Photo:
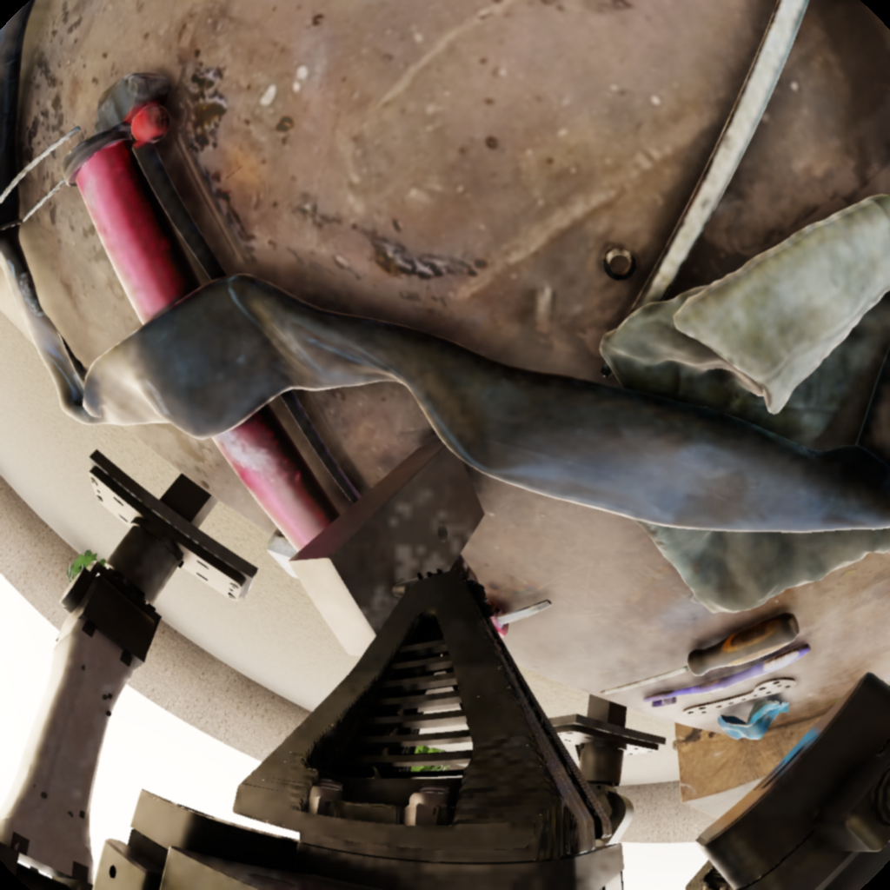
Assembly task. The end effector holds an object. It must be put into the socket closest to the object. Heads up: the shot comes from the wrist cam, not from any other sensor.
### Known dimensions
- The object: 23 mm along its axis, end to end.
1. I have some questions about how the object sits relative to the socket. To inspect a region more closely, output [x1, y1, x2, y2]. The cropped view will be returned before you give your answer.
[350, 540, 450, 640]
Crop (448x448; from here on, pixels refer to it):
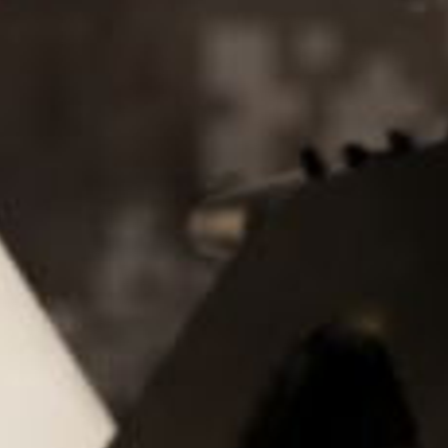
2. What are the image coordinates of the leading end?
[203, 224]
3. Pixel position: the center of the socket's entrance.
[225, 223]
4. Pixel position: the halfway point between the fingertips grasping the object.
[417, 189]
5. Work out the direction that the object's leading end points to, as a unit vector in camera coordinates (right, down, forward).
[-0.83, 0.26, 0.49]
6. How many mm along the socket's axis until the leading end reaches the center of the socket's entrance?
0.8 mm
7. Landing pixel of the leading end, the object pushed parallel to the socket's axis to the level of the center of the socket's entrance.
[193, 224]
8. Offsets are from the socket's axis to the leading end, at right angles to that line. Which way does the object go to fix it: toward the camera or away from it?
Away from the camera, 3.5 mm.
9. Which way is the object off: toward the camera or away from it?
Toward the camera, 3.5 mm.
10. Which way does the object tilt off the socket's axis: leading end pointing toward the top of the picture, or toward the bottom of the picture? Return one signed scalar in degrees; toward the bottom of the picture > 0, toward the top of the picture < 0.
1
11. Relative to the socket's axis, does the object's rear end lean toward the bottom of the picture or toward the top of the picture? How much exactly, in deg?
1° up
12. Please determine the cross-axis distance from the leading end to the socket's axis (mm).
3.5
